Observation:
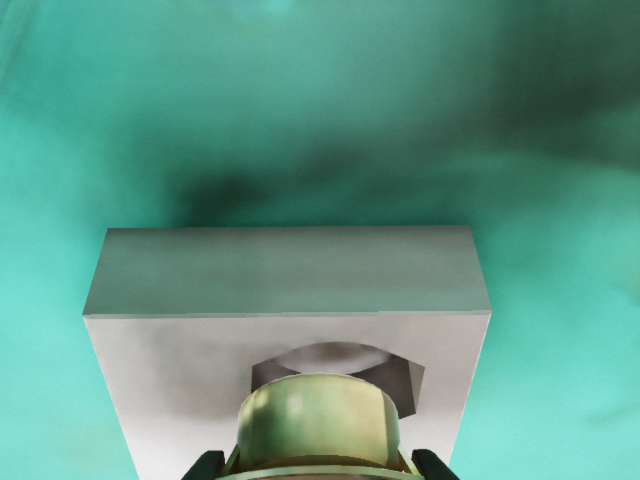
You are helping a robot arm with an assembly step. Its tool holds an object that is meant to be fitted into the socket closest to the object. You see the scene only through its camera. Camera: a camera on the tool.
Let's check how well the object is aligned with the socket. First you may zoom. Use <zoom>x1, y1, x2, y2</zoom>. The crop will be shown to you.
<zoom>130, 110, 500, 480</zoom>
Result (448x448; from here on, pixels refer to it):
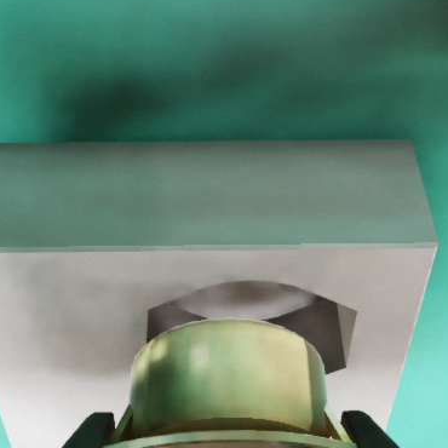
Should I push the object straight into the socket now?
No. Swing the object's tail end 5° nearer to the camera, pivoting on its leading end. Shift the object 3 mm to the right and 2 mm further from the camera. Then push it straight in.
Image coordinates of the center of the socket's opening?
[247, 342]
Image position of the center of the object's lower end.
[227, 358]
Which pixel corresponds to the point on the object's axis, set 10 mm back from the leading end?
[228, 427]
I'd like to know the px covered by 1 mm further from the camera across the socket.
4.0
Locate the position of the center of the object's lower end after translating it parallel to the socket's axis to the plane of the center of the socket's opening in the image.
[226, 333]
